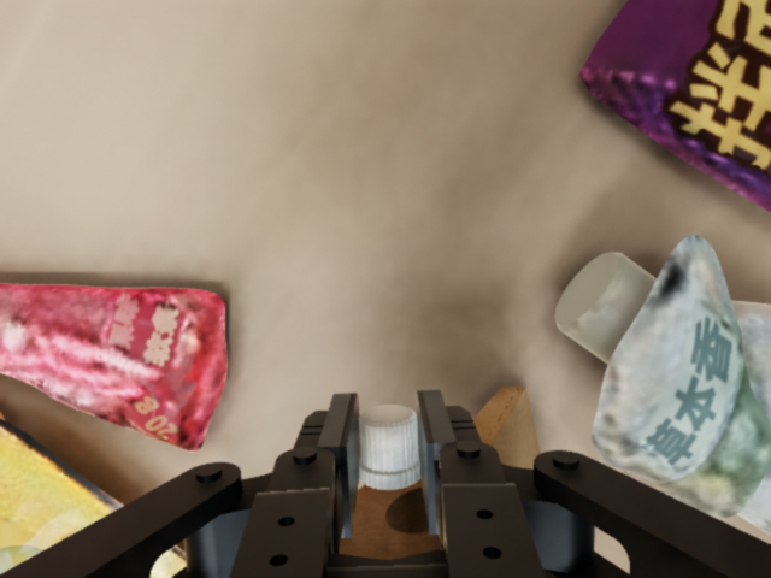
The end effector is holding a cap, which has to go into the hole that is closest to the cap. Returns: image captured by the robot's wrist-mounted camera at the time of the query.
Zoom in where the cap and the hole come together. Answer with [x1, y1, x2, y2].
[290, 378, 490, 578]
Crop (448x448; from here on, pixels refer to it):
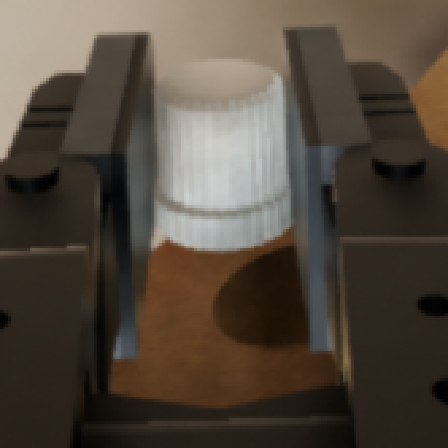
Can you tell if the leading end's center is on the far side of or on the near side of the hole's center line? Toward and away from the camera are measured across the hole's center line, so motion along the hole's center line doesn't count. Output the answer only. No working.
far side
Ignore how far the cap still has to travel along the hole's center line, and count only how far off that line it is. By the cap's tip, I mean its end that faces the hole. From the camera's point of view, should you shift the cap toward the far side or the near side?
The near side
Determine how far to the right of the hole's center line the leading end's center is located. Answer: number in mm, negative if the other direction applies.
-6.7
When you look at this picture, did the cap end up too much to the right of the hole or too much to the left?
left
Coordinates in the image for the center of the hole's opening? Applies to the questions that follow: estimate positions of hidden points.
[300, 290]
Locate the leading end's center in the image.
[224, 217]
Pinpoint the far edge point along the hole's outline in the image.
[286, 246]
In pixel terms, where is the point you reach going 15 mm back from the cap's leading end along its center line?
[220, 102]
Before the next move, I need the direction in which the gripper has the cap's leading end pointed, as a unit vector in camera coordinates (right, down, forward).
[0.04, 0.99, 0.14]
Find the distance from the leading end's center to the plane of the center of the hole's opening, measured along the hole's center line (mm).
9.0 mm
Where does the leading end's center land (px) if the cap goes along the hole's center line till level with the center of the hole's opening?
[242, 282]
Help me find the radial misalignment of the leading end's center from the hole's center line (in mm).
8.6 mm
